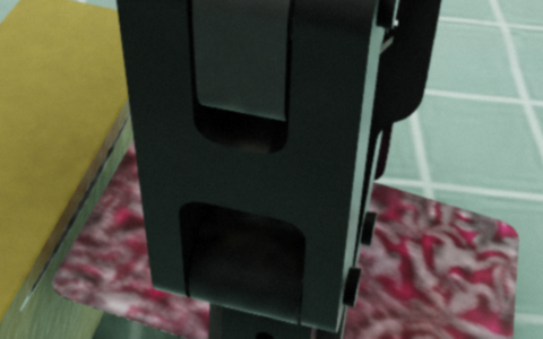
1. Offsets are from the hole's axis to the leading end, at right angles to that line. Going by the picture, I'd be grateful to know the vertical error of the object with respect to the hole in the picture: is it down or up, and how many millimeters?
Up, 1.0 mm
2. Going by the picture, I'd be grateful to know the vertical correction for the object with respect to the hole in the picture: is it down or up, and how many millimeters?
Down, 1.0 mm
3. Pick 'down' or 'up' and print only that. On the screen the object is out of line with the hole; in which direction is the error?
up
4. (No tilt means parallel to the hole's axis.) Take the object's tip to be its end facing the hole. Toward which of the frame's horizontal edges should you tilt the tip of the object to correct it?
Toward the bottom edge
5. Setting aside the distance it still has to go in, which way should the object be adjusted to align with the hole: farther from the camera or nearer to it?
Nearer
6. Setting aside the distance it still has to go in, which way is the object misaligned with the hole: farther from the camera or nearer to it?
Farther
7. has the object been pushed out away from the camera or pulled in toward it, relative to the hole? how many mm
pushed out away from the camera, 3.3 mm
